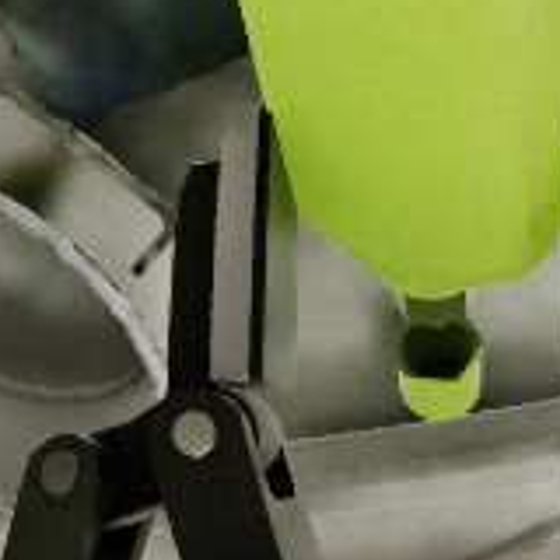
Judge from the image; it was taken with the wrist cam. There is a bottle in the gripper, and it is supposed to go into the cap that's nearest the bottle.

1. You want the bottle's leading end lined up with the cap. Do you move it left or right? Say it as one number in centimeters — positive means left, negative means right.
0.04
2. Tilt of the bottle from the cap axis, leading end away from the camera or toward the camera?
away
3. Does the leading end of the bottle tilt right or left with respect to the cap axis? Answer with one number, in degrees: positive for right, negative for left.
-1
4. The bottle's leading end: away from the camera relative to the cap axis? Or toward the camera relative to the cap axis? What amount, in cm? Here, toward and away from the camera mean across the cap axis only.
0.87 cm toward
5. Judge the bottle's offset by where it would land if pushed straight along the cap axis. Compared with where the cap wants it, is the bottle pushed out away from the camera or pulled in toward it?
Pulled in
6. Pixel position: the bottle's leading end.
(433,294)
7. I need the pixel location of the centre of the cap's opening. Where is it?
(437,347)
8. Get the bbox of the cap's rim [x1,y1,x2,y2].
[399, 317, 474, 379]
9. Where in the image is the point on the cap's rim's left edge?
(399,351)
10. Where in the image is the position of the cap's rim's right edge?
(474,343)
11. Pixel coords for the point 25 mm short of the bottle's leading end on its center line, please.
(427,209)
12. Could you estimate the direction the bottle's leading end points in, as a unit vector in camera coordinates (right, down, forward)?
[0.01, 0.62, 0.79]
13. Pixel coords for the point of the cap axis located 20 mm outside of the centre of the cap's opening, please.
(431,290)
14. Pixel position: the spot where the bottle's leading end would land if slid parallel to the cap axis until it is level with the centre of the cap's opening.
(442,381)
